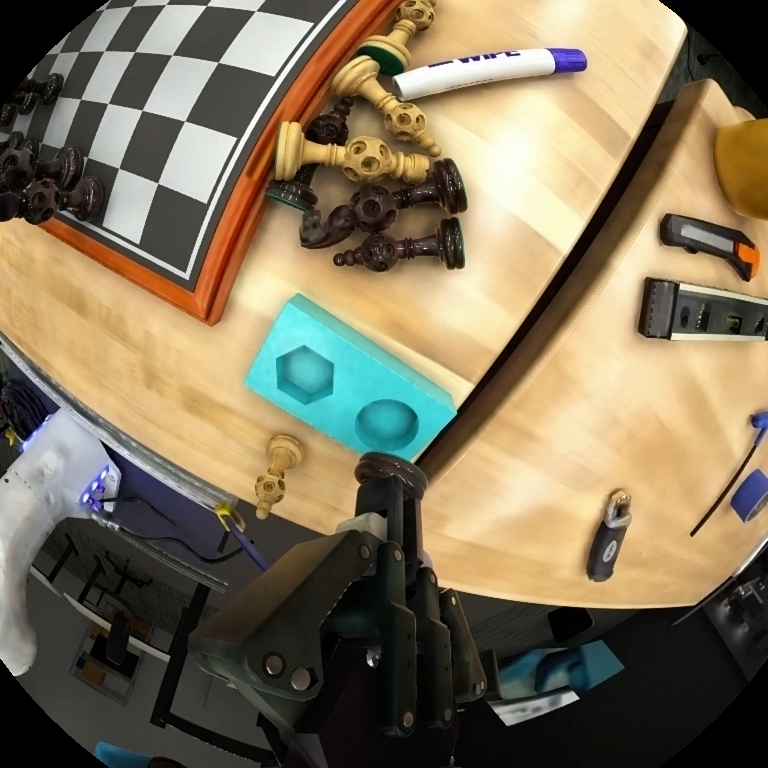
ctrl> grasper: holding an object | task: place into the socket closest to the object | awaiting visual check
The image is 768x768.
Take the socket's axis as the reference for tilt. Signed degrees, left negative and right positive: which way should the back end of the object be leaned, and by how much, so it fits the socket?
+22°

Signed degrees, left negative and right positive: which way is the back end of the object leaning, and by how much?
-22°

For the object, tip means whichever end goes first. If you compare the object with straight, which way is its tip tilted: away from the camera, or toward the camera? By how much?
Toward the camera, 22 degrees

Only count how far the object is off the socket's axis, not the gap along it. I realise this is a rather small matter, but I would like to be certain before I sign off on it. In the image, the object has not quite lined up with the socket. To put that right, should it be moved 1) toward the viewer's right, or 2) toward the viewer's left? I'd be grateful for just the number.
2

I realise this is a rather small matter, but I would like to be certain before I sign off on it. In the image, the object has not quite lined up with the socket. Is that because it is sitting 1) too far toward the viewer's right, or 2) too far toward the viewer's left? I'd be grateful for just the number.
1

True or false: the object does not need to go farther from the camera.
False

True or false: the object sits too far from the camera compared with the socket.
False
